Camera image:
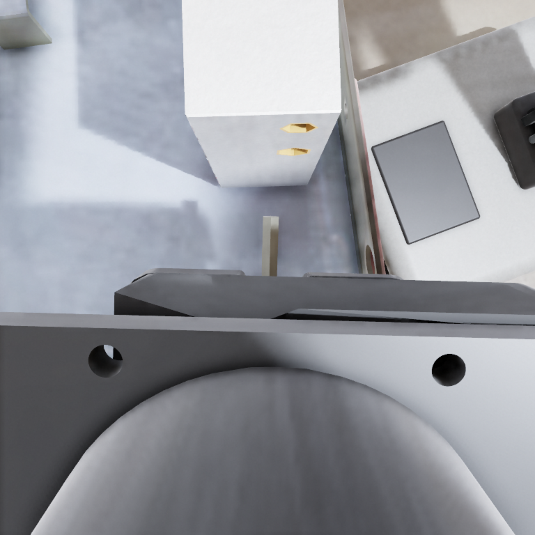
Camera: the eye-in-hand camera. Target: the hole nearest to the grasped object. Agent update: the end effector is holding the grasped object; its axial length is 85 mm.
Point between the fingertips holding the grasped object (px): (267, 337)
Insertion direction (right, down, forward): [-0.03, -1.00, 0.02]
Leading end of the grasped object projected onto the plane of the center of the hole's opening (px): (268, 154)
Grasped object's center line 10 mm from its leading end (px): (269, 249)
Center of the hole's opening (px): (293, 151)
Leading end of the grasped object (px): (270, 216)
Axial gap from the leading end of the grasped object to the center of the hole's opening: 18.8 mm
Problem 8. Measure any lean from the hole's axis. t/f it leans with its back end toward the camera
false
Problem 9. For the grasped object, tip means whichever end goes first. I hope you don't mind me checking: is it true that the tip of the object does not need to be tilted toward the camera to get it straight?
Yes
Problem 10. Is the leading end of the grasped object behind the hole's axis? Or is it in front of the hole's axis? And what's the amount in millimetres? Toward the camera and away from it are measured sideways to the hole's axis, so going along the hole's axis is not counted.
Behind, 1.4 mm
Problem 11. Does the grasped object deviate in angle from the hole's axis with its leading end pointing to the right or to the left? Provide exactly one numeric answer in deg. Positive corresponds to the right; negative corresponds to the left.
5
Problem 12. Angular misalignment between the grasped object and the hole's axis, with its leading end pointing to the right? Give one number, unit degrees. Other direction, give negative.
5
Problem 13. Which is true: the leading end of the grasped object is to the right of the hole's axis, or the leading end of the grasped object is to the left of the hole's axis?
Left
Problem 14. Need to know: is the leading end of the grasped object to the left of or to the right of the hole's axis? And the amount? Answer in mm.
Left, 7.4 mm
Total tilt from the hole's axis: 13°
